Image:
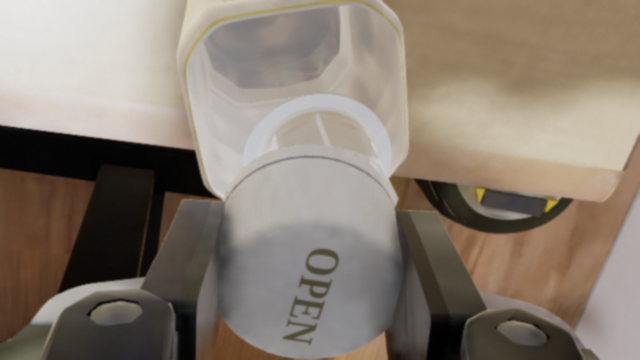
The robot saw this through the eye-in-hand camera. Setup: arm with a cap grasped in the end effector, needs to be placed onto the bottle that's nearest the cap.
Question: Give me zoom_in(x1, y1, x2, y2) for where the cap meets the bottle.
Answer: zoom_in(140, 10, 470, 340)
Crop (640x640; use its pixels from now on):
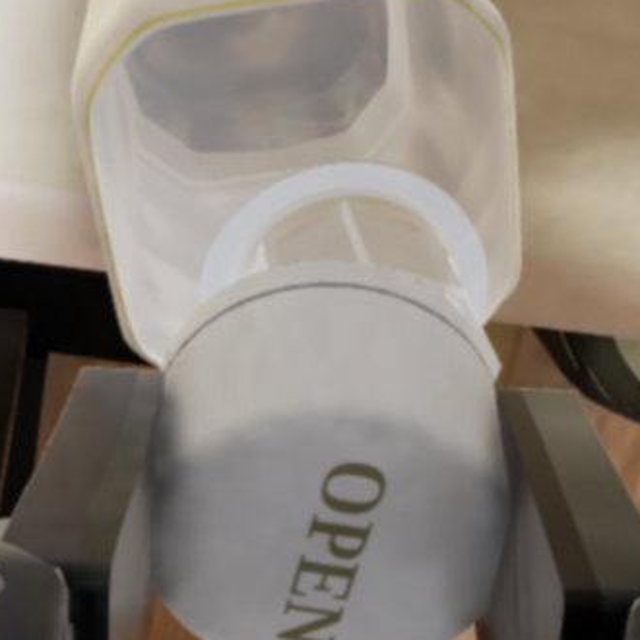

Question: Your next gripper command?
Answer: Tilt the cap's rear end 8° right and 4° closer to the camera, pivoting on its leading end. Move the cap 4.9 mm right and 3.8 mm farther from the camera. Then guide it straight on.

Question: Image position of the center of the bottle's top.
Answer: [373, 381]

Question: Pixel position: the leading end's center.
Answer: [326, 402]

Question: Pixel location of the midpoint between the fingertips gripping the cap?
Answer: [324, 478]

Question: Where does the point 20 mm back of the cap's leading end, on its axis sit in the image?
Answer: [328, 551]

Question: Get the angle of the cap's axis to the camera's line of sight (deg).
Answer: 36°

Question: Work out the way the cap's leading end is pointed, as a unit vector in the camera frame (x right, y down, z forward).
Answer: [-0.02, -0.55, 0.84]

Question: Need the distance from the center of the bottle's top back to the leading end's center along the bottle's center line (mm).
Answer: 7.7 mm

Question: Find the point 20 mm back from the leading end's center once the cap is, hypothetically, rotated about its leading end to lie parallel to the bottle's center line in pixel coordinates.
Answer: [358, 528]

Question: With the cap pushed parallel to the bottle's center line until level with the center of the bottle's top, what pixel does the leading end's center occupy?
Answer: [316, 363]
